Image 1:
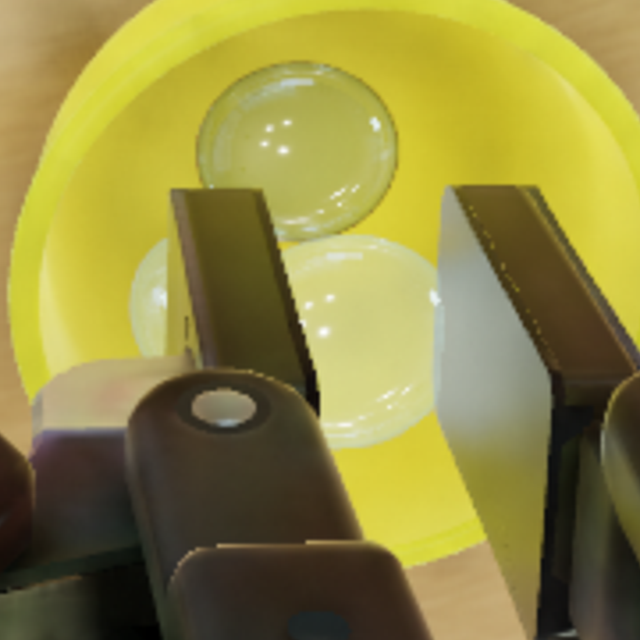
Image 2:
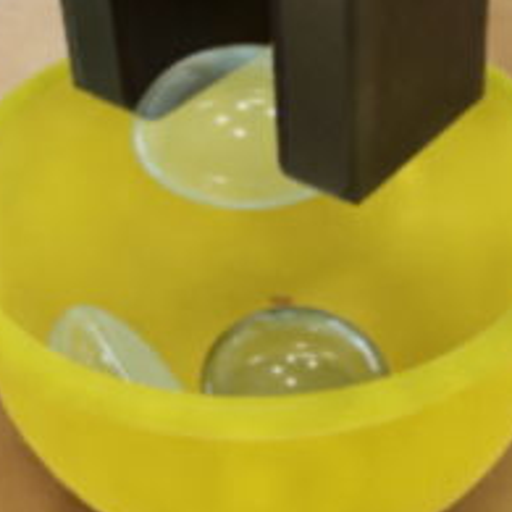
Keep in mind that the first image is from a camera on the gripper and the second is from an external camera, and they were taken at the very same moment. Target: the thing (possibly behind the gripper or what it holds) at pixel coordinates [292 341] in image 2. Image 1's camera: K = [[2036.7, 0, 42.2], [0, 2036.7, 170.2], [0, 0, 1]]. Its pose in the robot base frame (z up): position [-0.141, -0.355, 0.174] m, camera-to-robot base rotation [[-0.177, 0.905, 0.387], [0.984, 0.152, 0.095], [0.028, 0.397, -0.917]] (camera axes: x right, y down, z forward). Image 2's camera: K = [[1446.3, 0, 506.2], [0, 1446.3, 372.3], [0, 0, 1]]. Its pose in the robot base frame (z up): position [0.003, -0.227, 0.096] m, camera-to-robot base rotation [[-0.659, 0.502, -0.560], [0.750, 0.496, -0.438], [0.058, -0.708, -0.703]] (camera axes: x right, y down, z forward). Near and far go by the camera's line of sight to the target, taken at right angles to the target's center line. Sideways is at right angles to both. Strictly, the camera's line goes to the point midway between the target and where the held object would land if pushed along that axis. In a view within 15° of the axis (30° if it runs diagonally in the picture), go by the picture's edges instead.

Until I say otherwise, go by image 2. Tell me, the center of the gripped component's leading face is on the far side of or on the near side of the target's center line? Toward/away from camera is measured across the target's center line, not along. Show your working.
Image 2: leading end at (250, 152), target at (292, 341)
Image 1: leading end at (338, 329), target at (305, 178)
Let g be the gap along the axis, d the offset away from image 2's camera, and s the offset to the right in image 2
s ≈ -2.6 mm
In image 2 it looks 17.2 mm out along the axis: 0.72 g + 0.69 d + 0.01 s = 17.2
In image 1 it looks 13.4 mm out along the axis: 0.43 g - 0.85 d - 0.3 s = 13.4
Solving: g = 25.7 mm, d = -1.8 mm
Answer: near side
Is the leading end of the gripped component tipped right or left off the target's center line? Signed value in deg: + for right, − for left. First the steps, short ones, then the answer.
Leading end at (250, 152)
10 mm back along its center line: (243, 56)
If it were straight, that would be at (243, 56)
The difference has a component of 0.4 px right
At about 11.93 px/mm, that's 0.4 / 11.93 = 0.0 mm
Its rear end leans asin(0.0 / 10) = 0° that way
Answer: 0
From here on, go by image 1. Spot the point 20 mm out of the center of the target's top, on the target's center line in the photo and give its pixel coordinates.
(338, 267)
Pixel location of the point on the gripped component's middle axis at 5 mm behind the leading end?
(347, 356)
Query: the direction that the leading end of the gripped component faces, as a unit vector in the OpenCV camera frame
[-0.03, -0.40, 0.92]
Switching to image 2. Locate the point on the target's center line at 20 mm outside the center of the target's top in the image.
(282, 187)
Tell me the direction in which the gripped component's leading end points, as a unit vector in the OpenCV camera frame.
[-0.06, 0.71, 0.70]
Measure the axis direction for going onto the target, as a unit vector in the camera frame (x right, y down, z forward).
[-0.06, 0.71, 0.70]
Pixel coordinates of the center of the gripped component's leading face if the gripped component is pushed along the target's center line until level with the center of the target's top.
(267, 356)
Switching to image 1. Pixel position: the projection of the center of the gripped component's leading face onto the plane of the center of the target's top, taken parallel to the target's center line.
(296, 208)
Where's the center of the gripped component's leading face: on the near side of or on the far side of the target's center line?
far side
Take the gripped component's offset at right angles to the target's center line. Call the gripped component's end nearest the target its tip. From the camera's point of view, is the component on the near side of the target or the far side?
The far side.
